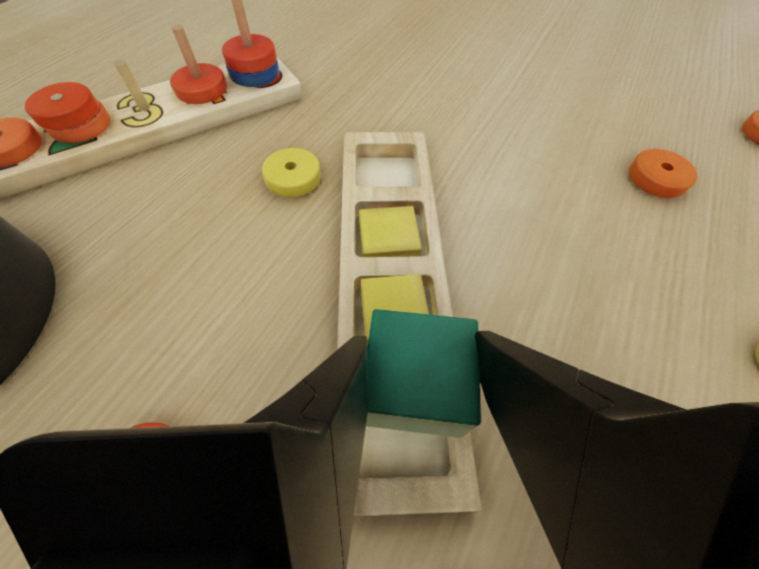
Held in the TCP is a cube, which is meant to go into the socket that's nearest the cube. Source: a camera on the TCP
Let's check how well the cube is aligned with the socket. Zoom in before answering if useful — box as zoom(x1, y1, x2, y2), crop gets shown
zoom(280, 299, 550, 569)
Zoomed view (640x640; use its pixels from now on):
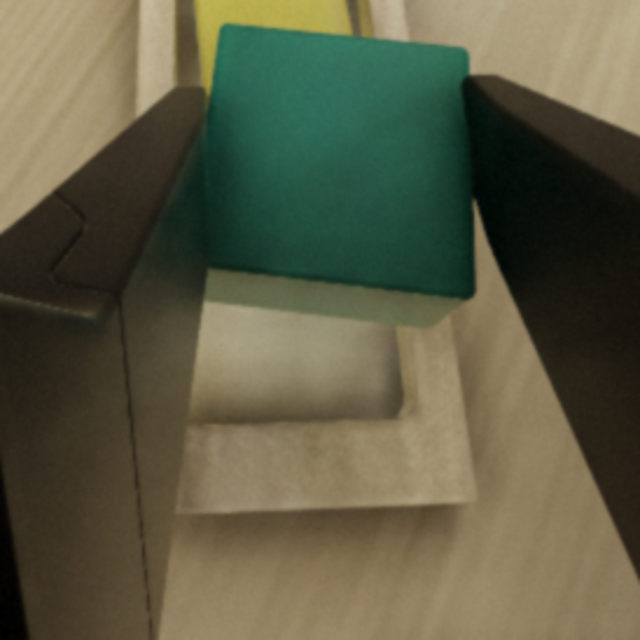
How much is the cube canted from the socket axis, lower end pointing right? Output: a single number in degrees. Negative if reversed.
1
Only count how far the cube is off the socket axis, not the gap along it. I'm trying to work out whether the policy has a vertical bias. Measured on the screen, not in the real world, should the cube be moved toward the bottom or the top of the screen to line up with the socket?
Bottom
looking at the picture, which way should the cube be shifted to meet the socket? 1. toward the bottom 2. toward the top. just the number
1
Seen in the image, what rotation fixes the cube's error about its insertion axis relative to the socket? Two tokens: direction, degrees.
anticlockwise 8
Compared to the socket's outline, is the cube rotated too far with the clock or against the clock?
with
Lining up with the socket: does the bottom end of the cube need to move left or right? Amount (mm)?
Left, 3 mm
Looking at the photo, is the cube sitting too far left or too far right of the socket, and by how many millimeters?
Too far right, 3 mm
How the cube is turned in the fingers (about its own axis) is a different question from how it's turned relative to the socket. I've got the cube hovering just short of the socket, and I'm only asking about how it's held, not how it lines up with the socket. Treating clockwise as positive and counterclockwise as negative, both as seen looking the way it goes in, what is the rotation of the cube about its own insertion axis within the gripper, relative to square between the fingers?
9°
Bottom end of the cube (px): (321, 202)
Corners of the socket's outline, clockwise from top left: (172, 179), (391, 174), (422, 419), (170, 427)
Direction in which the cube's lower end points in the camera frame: [0.00, 0.52, 0.86]
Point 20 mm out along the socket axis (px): (298, 267)
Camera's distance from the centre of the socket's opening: 15.4 cm
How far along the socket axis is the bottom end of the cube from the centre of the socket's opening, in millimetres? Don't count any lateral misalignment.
Hard to tell from nearly end-on: about 16 to 33 mm. A side view would settle it.
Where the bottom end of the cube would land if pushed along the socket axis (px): (306, 241)
